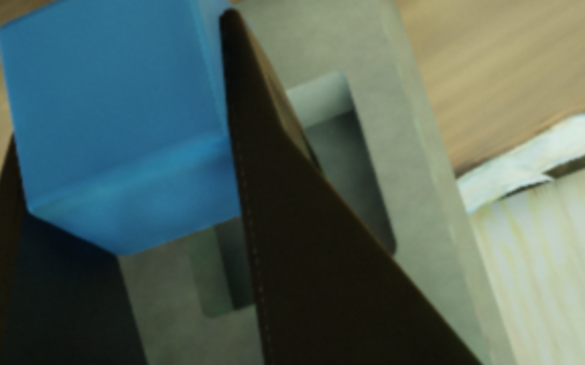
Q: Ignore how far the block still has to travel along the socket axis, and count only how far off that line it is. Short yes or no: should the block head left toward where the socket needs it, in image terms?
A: No
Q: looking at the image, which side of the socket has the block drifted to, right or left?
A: left
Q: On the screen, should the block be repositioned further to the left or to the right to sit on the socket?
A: It should be repositioned further to the right.
